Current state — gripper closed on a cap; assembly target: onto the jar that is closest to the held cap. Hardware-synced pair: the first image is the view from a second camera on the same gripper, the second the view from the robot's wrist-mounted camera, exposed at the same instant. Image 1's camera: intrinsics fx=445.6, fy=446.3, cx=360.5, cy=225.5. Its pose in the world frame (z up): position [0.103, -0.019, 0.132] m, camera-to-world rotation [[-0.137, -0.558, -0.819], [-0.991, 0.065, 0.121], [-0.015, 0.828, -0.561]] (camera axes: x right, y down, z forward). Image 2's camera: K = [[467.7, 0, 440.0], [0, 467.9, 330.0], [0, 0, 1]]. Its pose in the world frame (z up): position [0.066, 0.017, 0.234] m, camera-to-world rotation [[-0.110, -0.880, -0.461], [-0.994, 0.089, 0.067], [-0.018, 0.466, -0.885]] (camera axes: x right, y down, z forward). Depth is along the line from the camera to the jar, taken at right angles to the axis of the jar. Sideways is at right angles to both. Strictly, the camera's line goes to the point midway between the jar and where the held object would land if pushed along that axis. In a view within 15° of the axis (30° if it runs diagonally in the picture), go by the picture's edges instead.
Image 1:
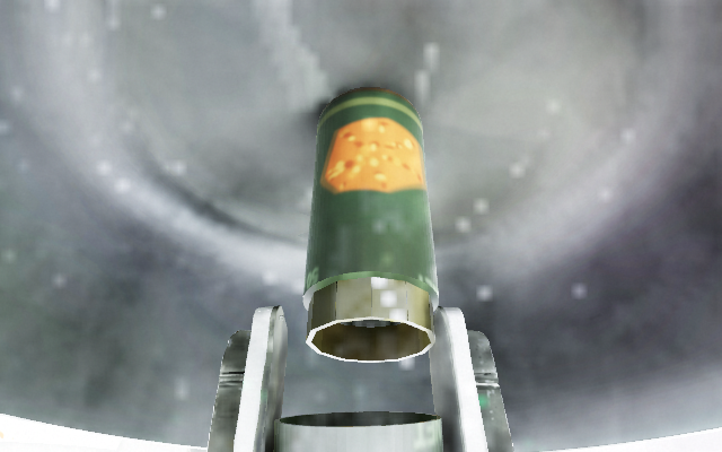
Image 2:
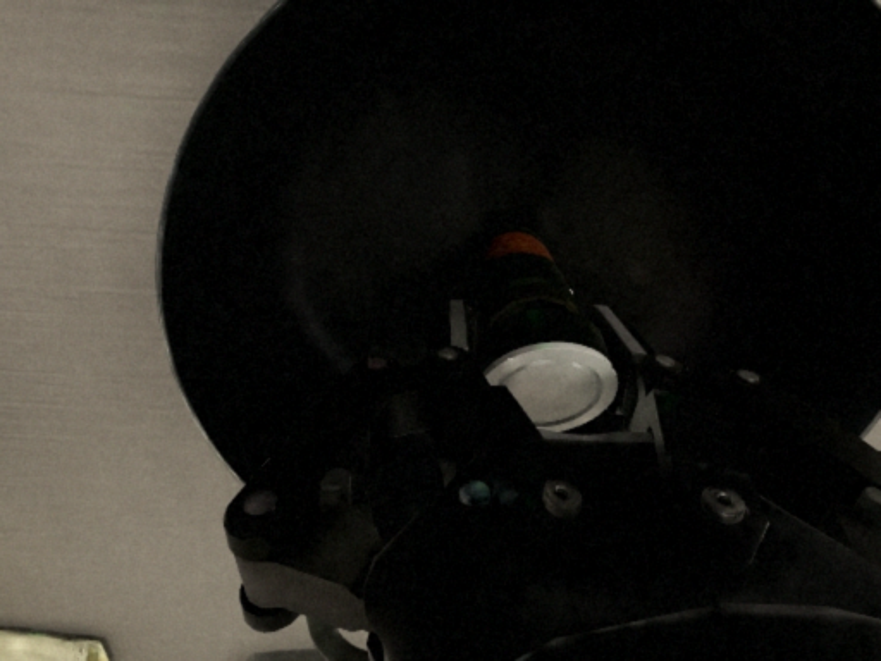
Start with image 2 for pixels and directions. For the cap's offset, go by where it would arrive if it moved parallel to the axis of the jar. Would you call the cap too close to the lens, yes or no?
Yes

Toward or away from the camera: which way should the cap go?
Away from the camera

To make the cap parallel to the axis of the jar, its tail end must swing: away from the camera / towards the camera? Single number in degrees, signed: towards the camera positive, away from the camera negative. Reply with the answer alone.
15

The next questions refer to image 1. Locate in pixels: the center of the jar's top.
(371, 343)

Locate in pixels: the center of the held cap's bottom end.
(358, 417)

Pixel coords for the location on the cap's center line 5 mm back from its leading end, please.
(358, 440)

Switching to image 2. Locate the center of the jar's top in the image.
(534, 342)

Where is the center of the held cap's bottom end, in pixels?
(537, 357)

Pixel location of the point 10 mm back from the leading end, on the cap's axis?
(543, 382)

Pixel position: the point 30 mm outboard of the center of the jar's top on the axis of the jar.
(551, 392)

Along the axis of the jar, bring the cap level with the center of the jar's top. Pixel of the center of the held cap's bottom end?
(527, 326)

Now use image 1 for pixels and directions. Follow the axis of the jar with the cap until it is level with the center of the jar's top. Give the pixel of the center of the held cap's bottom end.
(359, 334)

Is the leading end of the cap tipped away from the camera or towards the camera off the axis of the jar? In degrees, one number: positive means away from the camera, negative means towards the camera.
-16

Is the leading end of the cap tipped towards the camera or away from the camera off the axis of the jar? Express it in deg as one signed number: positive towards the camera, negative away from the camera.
16

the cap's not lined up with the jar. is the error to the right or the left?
to the left
